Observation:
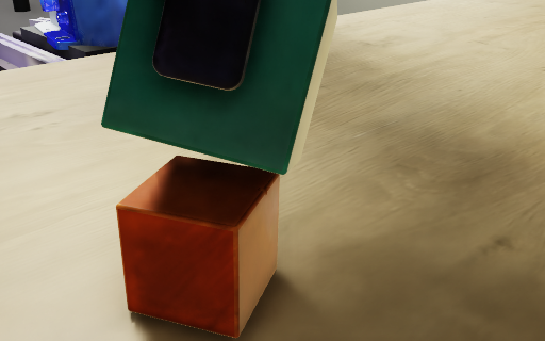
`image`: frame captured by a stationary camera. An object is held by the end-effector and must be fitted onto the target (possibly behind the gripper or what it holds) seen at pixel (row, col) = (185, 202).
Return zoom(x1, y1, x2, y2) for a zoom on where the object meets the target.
zoom(40, 0, 340, 300)
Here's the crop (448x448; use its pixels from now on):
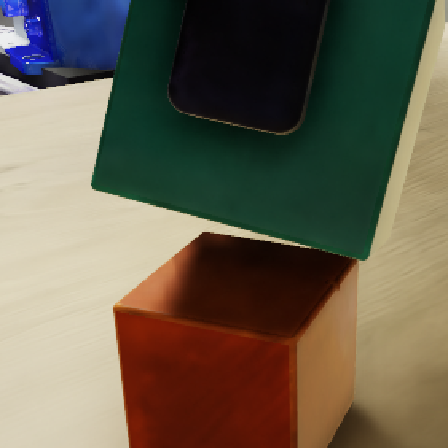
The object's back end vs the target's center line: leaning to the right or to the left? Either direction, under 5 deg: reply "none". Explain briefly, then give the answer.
Lower end at (258, 218)
10 mm back along its center line: (270, 170)
If it were straight, that would be at (257, 171)
The difference has a component of 13.7 px to the right
At about 5.08 px/mm, that's 13.7 / 5.08 = 2.7 mm
Its back end leans asin(2.7 / 10) = 16° that way, so its lower end points to the left
Answer: Right
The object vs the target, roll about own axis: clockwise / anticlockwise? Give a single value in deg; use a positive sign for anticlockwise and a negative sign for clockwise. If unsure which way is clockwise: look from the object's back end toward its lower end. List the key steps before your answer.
Across its lower end, its midline runs from (141, 187) to (380, 250)
Matched to the target, that would run from (149, 187) to (377, 251)
So it's rolled about 9° anticlockwise
Answer: 9
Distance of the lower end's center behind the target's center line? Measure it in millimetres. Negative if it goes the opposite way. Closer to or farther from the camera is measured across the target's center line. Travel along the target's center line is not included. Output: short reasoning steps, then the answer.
Lower end at (258, 218), target at (242, 277)
Gap along the axis ≈ 13.4 mm
Pushed straight on, it lands at (261, 277)
Its miss has a component of 1.1 px toward the viewer
Scale that way ≈ 2.18 px/mm
Offset = 1.1 / 2.18 = 0.5 mm
Answer: -0.5
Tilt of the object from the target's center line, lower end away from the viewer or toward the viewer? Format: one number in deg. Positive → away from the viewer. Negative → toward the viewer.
-17
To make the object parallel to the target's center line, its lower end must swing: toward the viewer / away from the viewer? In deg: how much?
17 deg away
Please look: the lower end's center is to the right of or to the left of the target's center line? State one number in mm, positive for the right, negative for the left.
3.8
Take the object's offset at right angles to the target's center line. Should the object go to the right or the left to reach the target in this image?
The left
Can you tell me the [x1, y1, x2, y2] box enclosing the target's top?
[107, 228, 360, 340]
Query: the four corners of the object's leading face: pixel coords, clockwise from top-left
(87, 189), (181, 186), (388, 240), (368, 263)
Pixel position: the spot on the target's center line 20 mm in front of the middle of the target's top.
(238, 187)
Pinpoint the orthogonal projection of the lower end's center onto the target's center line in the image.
(239, 218)
